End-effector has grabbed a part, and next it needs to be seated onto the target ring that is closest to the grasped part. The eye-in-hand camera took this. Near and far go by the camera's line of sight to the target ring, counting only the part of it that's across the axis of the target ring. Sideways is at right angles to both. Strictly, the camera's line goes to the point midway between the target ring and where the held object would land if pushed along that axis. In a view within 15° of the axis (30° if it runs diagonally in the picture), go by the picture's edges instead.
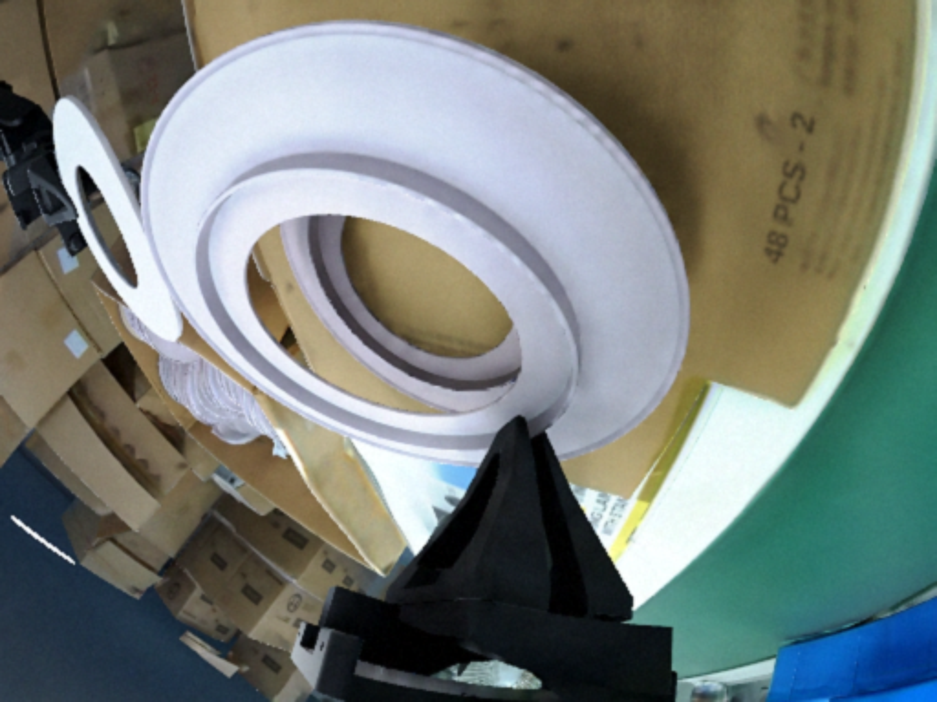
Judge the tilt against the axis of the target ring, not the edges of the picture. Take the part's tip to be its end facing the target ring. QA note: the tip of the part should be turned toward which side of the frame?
Right
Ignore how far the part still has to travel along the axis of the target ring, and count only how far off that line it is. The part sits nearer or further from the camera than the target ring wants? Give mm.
Nearer, 28.2 mm.
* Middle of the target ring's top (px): [411, 288]
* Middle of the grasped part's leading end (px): [374, 335]
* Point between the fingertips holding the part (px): [521, 427]
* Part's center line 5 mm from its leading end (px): [368, 346]
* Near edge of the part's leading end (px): [601, 121]
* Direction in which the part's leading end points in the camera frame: [0.23, -0.78, 0.59]
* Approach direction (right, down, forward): [0.44, -0.63, 0.64]
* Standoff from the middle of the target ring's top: 52.5 mm
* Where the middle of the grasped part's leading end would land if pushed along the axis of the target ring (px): [446, 261]
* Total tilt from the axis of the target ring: 15°
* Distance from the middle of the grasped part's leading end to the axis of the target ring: 28.3 mm
